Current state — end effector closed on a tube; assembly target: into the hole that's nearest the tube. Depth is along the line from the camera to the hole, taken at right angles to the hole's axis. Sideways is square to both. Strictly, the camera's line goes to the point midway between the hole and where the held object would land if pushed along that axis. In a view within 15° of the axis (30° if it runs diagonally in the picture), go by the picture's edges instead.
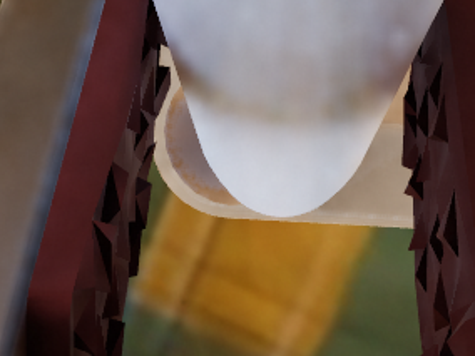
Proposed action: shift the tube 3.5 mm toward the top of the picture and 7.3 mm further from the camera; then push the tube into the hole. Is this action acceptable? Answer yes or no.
No. Swing the tube's tail end 8° toward the bottom of the picture and 20° further from the camera, pivoting on its leading end. Then make that move, and guide it straight in.
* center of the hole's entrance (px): x=231, y=133
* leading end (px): x=282, y=146
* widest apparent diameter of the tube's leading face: 140 px
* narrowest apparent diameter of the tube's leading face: 138 px
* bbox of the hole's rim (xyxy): [164, 61, 300, 204]
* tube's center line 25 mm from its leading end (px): x=285, y=109
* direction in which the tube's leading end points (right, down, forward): [-0.01, 0.31, 0.95]
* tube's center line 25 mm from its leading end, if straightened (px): x=214, y=176
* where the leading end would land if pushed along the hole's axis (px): x=299, y=139
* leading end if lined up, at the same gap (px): x=212, y=140
